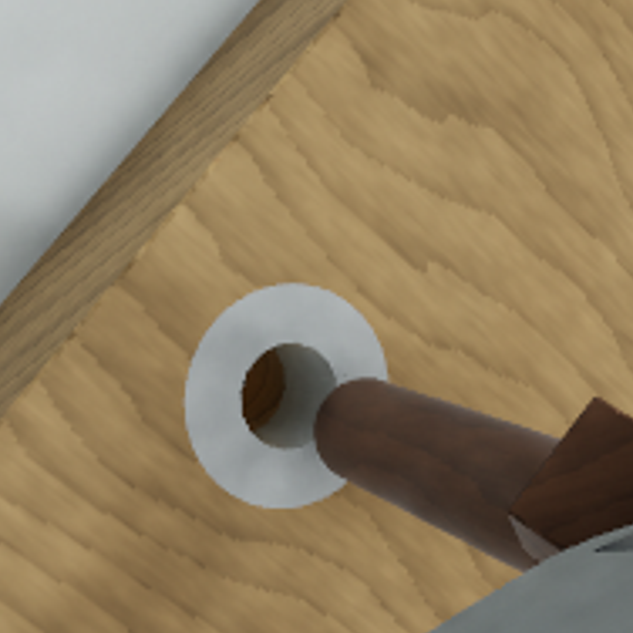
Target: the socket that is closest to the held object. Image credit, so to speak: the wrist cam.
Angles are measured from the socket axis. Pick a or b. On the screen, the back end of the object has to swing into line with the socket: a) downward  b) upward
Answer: b
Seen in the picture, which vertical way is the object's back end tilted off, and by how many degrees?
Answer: Down, 3°
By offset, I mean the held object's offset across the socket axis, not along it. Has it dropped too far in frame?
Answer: Yes
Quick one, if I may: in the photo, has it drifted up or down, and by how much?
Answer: Down, 1 mm
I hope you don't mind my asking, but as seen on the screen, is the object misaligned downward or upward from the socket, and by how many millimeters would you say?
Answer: Downward, 1 mm
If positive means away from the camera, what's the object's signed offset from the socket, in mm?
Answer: +6 mm
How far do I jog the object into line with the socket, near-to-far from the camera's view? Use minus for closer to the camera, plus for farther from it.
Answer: -6 mm
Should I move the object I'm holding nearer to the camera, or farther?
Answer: I should move it nearer.
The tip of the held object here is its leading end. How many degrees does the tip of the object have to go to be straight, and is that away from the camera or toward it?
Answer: 10°, toward the camera
